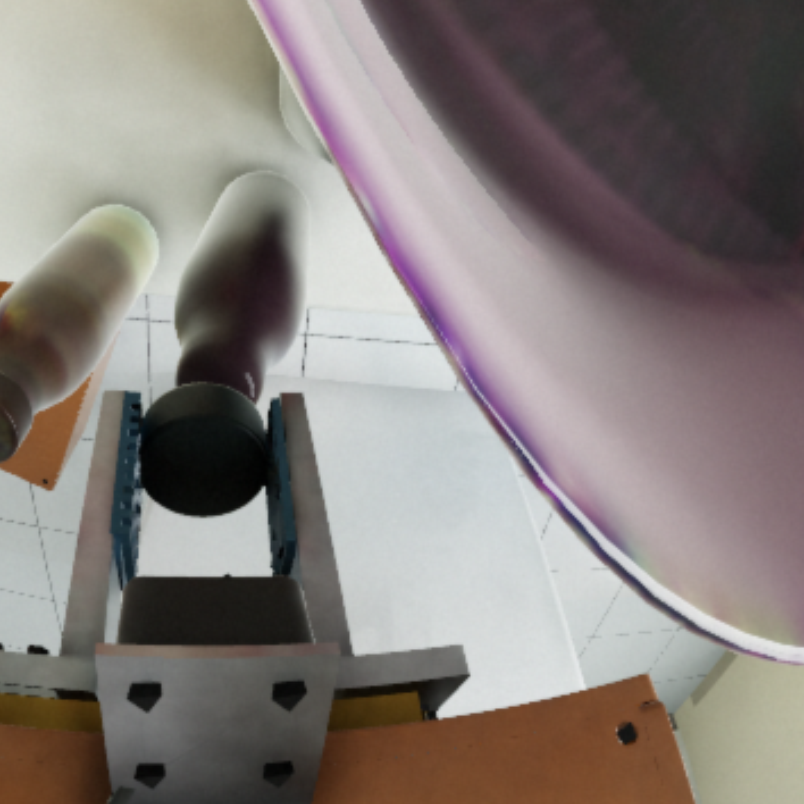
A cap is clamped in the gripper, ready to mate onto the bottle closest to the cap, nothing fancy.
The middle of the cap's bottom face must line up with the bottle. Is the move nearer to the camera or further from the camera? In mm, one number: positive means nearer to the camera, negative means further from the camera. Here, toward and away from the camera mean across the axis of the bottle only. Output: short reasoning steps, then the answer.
Leading end at (202, 434), bottle at (215, 395)
Gap along the axis ≈ 27.9 mm
Pushed straight on, it lands at (218, 376)
Its miss has a component of 18.6 px nearer to the camera
Scale that way ≈ 2.86 px/mm
Offset = 18.6 / 2.86 = 6.5 mm
So: -6.5

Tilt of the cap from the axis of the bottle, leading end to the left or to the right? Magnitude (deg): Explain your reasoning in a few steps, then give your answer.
Leading end at (202, 434)
10 mm back along its center line: (202, 458)
If it were straight, that would be at (195, 458)
The difference has a component of 6.8 px to the right
At about 4.16 px/mm, that's 6.8 / 4.16 = 1.6 mm
Its rear end leans asin(1.6 / 10) = 9° that way, so its leading end points to the left
So: 9° left
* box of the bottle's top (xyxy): [179, 364, 251, 424]
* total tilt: 10°
